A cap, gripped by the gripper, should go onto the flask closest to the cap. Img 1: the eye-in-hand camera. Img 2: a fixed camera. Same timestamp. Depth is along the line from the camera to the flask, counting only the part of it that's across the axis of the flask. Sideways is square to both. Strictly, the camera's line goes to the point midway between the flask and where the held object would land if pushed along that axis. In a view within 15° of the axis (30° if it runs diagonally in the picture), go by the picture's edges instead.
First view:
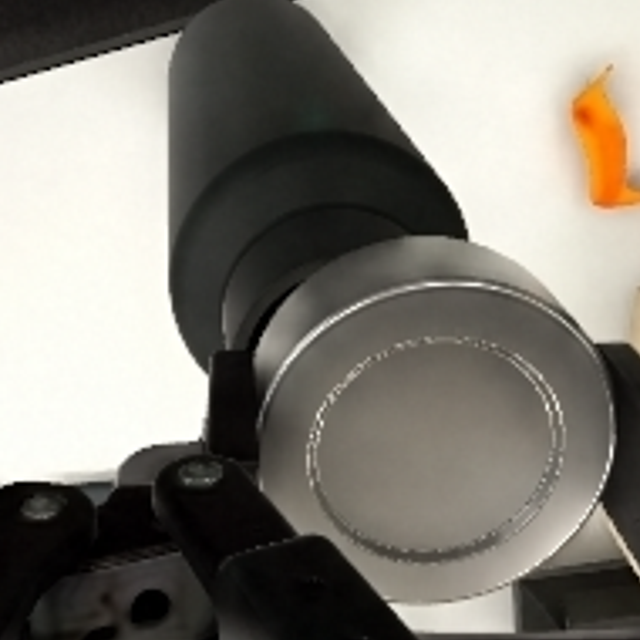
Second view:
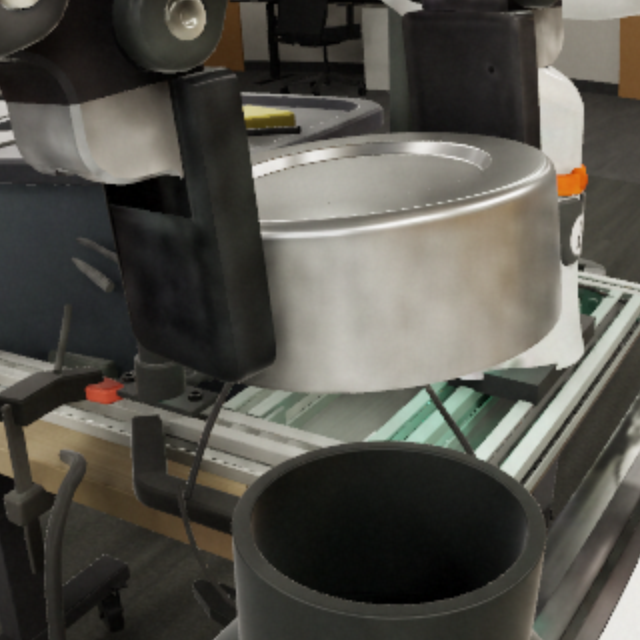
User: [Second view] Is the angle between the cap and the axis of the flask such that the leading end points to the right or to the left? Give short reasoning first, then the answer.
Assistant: Leading end at (370, 313)
20 mm back along its center line: (354, 181)
If it were straight, that would be at (367, 181)
The difference has a component of 13.4 px to the left
At about 7.12 px/mm, that's 13.4 / 7.12 = 1.9 mm
Its rear end leans asin(1.9 / 20) = 5° that way, so its leading end points to the right
Answer: right
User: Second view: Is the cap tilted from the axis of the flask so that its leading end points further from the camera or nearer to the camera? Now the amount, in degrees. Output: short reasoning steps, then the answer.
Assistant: If it were straight, the cap would be seen about 69° from end-on
It's seen about 70° from end-on
Its rear end leans 70 - 69 = 1° further from the camera, so its leading end points nearer to the camera
Answer: 1° nearer
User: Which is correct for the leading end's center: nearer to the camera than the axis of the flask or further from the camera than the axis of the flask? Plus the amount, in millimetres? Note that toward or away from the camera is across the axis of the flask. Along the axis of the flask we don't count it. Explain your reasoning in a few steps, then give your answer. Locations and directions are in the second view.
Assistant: The second view: leading end at (370, 313), flask at (389, 516)
The first view: leading end at (412, 396), flask at (349, 368)
Let g be the gap along the axis, d the offset away from the second view's camera, and s the offset to the right in the second view
s ≈ -3.1 mm
In the second view it looks 29.8 mm out along the axis: 0.84 g + 0.55 d + 0.01 s = 29.8
In the first view it looks 8.5 mm across the axis (right is positive): 0.92 d + 0.39 s = 8.5
Solving: g = 28.6 mm, d = 10.6 mm
Answer: 10.6 mm further
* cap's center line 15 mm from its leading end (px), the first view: (427, 436)
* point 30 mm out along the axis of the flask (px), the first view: (376, 447)
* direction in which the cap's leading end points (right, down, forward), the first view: [-0.02, -0.43, 0.90]
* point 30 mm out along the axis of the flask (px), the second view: (392, 333)
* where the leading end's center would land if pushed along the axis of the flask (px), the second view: (370, 480)
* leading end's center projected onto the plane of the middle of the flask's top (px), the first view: (381, 324)
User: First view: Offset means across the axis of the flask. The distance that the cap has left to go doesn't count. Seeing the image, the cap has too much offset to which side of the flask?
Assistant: The right
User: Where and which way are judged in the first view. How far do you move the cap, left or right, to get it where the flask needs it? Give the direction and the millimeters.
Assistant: 8.8 mm left
